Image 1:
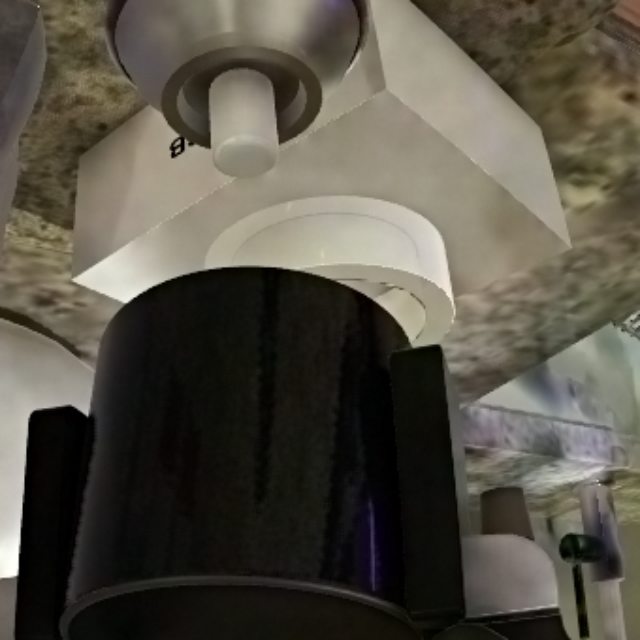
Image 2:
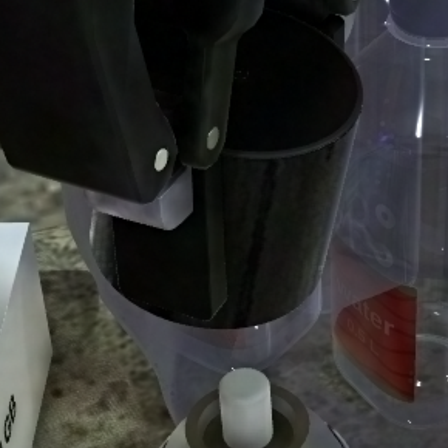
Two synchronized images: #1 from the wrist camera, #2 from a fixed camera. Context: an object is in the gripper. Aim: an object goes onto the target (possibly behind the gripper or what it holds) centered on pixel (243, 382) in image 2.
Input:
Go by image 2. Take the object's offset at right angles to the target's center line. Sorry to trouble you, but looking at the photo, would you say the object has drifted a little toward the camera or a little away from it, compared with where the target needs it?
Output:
away
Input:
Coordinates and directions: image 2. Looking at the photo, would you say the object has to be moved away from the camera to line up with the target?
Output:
No
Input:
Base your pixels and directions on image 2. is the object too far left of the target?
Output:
yes
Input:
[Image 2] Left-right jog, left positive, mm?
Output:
-5.5 mm
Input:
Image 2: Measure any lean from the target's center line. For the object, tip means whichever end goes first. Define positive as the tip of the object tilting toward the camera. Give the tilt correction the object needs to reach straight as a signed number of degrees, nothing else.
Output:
6
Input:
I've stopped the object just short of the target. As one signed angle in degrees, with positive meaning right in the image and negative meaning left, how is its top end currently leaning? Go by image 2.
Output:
11°
